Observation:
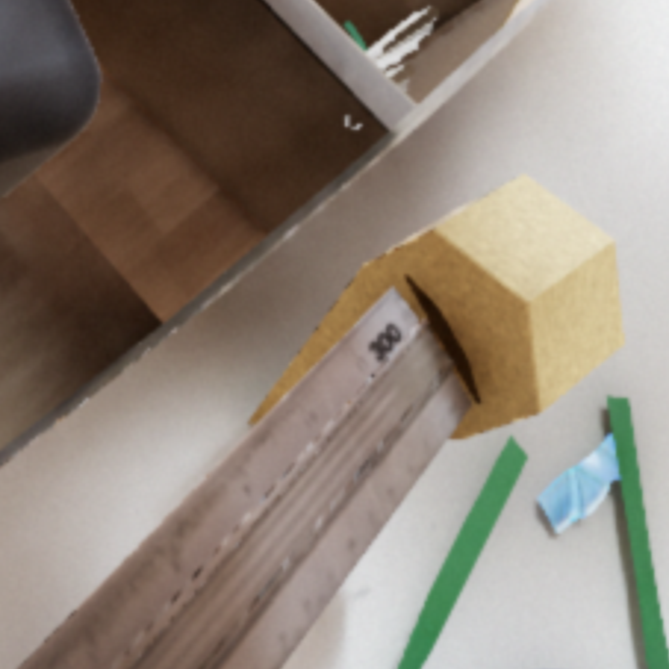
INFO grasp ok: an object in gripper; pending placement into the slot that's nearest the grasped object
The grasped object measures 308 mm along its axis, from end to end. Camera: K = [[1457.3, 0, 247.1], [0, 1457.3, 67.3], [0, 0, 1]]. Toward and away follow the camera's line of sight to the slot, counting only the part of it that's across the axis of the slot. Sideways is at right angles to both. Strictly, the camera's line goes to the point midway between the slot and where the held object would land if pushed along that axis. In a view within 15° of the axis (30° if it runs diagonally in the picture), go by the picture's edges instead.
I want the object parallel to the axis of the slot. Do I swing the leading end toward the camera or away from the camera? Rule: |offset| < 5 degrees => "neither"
Toward
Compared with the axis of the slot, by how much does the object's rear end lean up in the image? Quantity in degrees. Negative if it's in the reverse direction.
-8
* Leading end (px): (435, 344)
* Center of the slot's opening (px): (447, 337)
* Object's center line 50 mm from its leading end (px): (346, 450)
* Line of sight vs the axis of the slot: 46 degrees
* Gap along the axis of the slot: 5 mm
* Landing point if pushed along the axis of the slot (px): (447, 335)
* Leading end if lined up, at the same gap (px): (434, 345)
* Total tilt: 17 degrees
